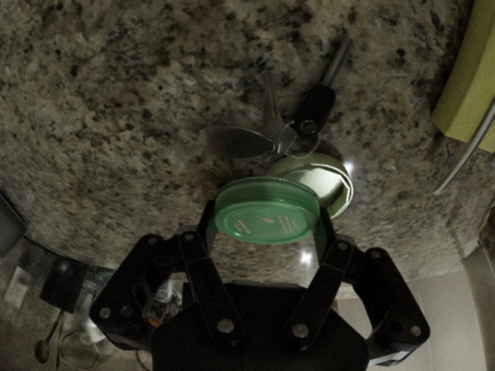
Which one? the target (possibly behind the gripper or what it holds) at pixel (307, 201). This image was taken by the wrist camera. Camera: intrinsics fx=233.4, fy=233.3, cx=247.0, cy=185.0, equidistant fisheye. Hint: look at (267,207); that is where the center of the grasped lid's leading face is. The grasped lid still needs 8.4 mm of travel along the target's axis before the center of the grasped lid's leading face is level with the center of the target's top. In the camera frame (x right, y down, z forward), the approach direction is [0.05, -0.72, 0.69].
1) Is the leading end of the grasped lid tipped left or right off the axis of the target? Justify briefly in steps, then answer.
Leading end at (267,207)
10 mm back along its center line: (266,220)
If it were straight, that would be at (267,219)
The difference has a component of 1.0 px left
At about 1.53 px/mm, that's 1.0 / 1.53 = 0.7 mm
Its rear end leans asin(0.7 / 10) = 4° that way, so its leading end points right
Answer: right

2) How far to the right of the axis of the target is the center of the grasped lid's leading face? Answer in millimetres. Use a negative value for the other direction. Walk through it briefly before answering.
Leading end at (267,207), target at (307,201)
Gap along the axis ≈ 8.4 mm
Pushed straight on, it lands at (267,197)
Its miss has a component of 40.4 px left
Scale that way ≈ 1.41 px/mm
Offset = 40.4 / 1.41 = 28.7 mm
Answer: -28.7

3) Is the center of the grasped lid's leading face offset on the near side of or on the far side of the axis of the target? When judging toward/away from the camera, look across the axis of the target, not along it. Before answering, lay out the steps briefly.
Leading end at (267,207), target at (307,201)
Gap along the axis ≈ 8.4 mm
Pushed straight on, it lands at (267,197)
Its miss has a component of 6.6 px to the near side
Scale that way ≈ 0.92 px/mm
Offset = 6.6 / 0.92 = 7.2 mm
Answer: near side

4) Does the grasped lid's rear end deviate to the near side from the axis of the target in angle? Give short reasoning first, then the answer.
If it were straight, the grasped lid would be seen about 51° from end-on
It's seen about 62° from end-on
Its rear end leans 62 - 51 = 11° to the far side, so its leading end points to the near side
Answer: no

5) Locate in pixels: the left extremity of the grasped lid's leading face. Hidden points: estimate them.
(216,208)

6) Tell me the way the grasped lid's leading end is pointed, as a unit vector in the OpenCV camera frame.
[0.08, -0.83, 0.55]
